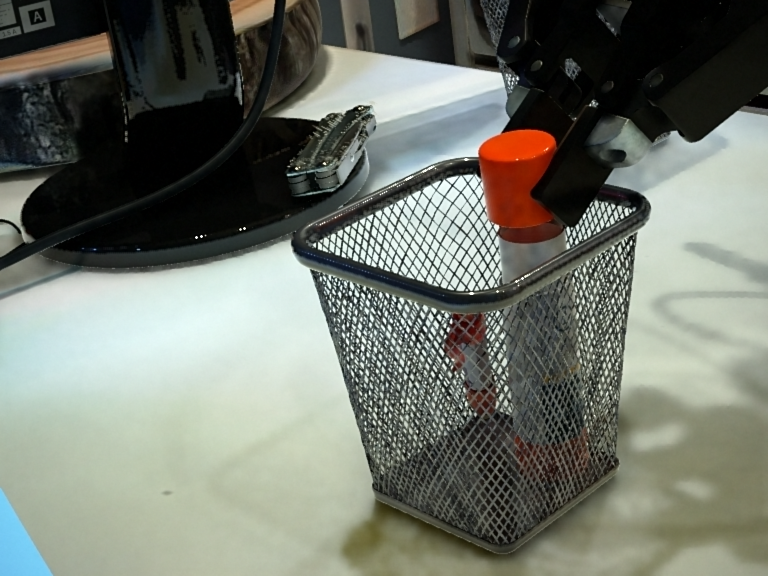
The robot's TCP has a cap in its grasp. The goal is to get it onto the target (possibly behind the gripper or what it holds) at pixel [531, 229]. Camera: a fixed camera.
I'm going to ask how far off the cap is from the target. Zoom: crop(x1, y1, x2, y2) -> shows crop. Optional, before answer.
crop(450, 130, 600, 280)
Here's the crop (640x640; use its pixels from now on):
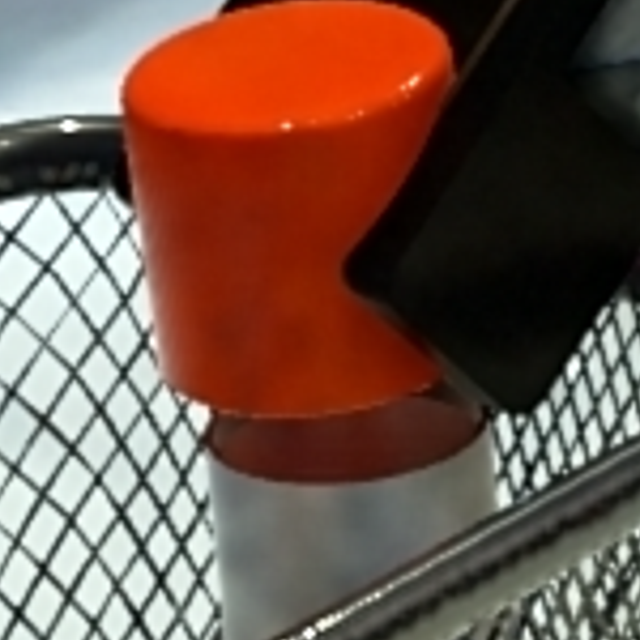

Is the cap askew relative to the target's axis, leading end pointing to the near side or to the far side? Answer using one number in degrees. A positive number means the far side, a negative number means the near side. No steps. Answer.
3

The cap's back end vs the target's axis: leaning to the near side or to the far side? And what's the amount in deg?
near side, 3°

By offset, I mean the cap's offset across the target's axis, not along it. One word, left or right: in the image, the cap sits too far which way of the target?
left

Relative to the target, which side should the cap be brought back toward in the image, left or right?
Right

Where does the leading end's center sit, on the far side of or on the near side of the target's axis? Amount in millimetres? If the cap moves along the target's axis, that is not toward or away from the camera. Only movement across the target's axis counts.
far side, 1 mm
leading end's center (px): (322, 343)
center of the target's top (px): (346, 424)
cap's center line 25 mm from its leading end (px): (283, 64)
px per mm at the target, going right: 12.2
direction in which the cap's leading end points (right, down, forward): [0.17, 0.87, 0.46]
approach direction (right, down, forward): [0.12, 0.90, 0.43]
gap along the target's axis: 7 mm
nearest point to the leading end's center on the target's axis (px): (339, 345)
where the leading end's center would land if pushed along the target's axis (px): (329, 421)
